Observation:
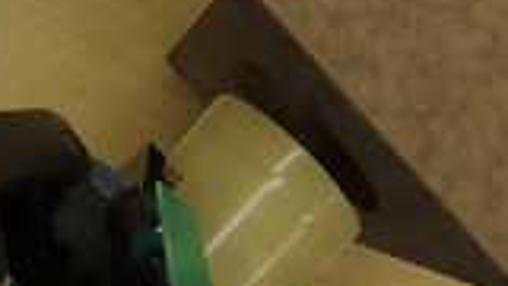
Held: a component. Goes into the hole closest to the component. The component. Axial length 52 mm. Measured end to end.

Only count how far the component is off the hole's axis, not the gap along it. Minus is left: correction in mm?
-3 mm
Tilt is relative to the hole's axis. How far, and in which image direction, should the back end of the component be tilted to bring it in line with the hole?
2° to the left
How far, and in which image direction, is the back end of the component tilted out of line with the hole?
2° to the right
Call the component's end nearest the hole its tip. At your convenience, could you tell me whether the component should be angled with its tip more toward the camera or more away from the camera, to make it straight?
Toward
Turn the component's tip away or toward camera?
toward
